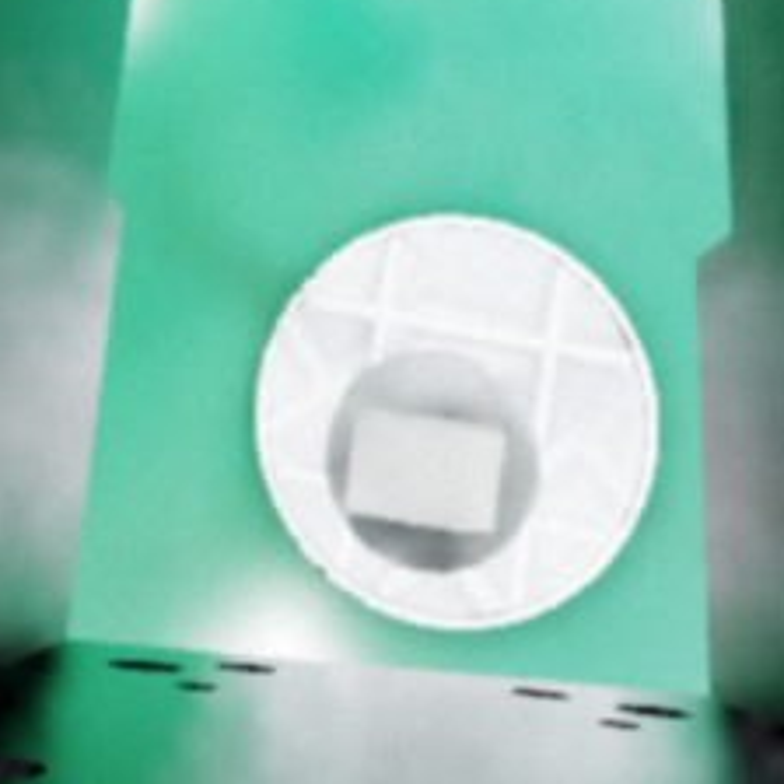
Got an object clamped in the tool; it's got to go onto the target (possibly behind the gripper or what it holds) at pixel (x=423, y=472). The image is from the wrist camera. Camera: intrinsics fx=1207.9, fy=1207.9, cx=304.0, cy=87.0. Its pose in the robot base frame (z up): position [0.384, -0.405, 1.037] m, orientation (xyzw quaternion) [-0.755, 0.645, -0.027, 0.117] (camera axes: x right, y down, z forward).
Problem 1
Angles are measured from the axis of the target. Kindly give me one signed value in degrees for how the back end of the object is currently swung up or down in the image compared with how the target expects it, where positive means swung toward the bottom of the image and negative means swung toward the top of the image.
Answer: -8°

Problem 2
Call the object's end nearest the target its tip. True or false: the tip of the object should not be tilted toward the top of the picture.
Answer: False

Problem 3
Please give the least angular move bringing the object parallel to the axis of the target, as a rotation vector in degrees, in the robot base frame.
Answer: [-5, -9, 0]

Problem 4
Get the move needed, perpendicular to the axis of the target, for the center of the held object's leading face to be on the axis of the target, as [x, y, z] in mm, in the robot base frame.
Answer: [-4.7, -2.9, 0.0]

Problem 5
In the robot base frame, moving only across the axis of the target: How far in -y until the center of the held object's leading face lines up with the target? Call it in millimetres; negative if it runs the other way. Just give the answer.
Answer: +2.9

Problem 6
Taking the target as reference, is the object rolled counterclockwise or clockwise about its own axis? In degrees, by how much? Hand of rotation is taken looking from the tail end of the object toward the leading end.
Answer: counterclockwise, 6 deg

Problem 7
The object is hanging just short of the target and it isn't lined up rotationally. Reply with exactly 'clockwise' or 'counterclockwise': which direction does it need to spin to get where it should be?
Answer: clockwise

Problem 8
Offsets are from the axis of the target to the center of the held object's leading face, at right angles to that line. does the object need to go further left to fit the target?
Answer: no

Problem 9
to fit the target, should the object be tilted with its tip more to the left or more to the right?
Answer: right

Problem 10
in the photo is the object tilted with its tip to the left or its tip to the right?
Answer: left

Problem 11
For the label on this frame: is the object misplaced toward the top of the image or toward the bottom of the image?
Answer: Top

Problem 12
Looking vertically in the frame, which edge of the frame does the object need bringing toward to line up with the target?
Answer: The bottom edge

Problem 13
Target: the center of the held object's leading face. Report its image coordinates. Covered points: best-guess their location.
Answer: (396, 450)

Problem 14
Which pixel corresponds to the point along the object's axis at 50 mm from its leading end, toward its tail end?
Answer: (453, 393)

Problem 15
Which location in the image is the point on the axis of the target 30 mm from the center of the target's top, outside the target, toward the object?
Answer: (419, 502)

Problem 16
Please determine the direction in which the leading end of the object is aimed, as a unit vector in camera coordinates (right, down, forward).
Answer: [0.01, 0.35, 0.94]

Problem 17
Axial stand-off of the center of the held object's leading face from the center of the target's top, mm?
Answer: Hard to tell from nearly end-on: about 28 to 44 mm. A look from the side would settle it.

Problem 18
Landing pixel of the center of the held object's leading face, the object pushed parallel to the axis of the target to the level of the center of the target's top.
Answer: (405, 428)
